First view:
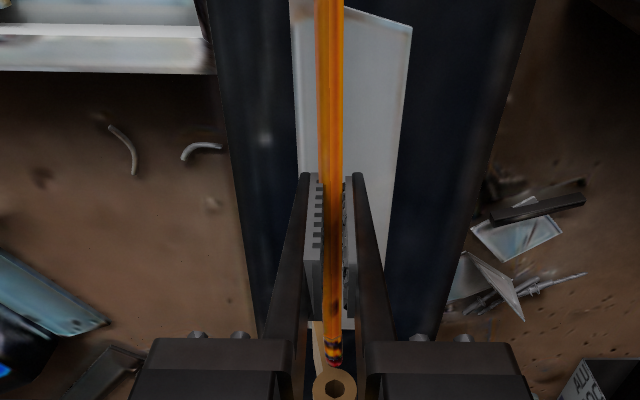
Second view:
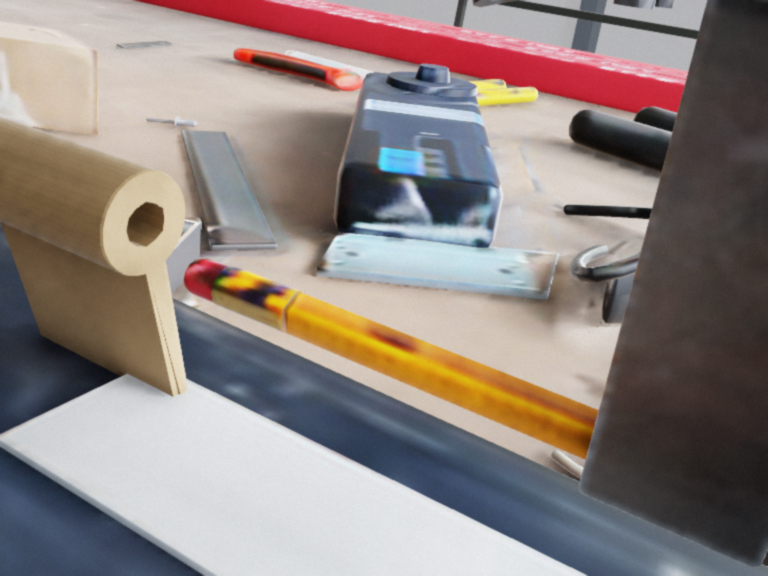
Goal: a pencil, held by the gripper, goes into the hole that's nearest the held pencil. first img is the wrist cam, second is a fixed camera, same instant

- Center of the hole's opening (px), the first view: (334, 388)
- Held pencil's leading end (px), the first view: (334, 361)
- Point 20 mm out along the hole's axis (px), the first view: (335, 365)
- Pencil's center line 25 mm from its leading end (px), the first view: (333, 328)
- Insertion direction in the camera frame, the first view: [0.01, 0.80, 0.60]
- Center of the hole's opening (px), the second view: (146, 224)
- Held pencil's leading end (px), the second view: (194, 273)
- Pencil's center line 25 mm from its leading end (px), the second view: (303, 317)
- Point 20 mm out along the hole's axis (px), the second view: (226, 255)
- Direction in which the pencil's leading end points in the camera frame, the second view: [-0.86, -0.31, 0.41]
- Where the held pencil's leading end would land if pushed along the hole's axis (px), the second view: (147, 254)
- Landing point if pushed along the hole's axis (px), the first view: (333, 375)
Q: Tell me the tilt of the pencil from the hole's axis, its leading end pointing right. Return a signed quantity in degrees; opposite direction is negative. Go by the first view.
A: 1.3
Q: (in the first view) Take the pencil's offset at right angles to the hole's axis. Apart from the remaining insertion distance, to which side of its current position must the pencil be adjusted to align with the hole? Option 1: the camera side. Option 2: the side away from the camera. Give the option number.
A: 1
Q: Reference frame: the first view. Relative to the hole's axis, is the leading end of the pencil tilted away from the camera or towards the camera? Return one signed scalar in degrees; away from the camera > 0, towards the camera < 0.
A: -0.4
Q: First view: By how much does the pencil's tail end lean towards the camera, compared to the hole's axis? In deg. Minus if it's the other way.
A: -0.4
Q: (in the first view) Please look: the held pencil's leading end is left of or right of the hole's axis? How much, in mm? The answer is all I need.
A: 0 mm
